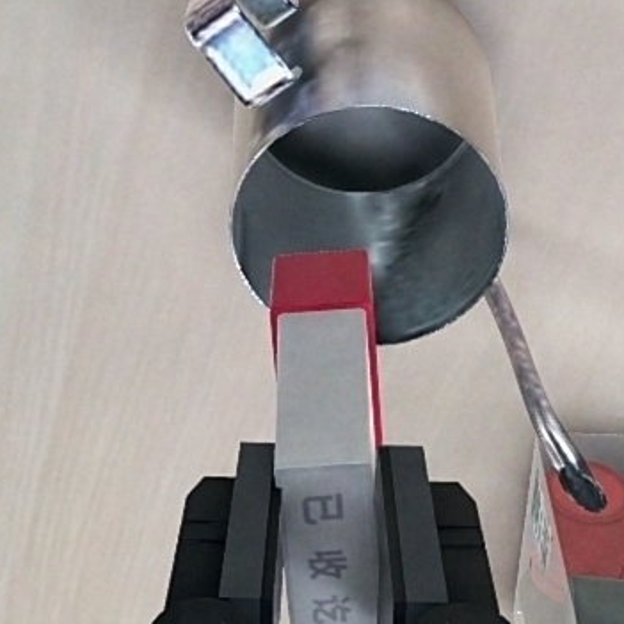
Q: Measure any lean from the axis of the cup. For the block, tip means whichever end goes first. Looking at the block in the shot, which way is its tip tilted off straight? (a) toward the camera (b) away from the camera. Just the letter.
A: b
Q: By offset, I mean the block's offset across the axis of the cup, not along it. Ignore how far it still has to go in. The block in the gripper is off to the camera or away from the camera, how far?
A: To the camera, 4 mm.
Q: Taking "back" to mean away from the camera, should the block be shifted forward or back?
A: back
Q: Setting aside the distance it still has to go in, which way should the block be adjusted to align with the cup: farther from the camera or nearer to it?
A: Farther
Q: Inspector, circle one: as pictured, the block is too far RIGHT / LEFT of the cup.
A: Left
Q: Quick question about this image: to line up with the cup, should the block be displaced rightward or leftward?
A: It should be displaced rightward.
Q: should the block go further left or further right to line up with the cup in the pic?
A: further right
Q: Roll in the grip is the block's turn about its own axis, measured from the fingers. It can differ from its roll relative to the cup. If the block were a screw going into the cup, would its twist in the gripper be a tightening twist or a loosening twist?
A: It would be a loosening twist of 6 degrees.
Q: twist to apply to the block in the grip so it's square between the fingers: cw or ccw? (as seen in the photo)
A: cw
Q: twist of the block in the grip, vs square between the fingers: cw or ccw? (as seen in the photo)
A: ccw
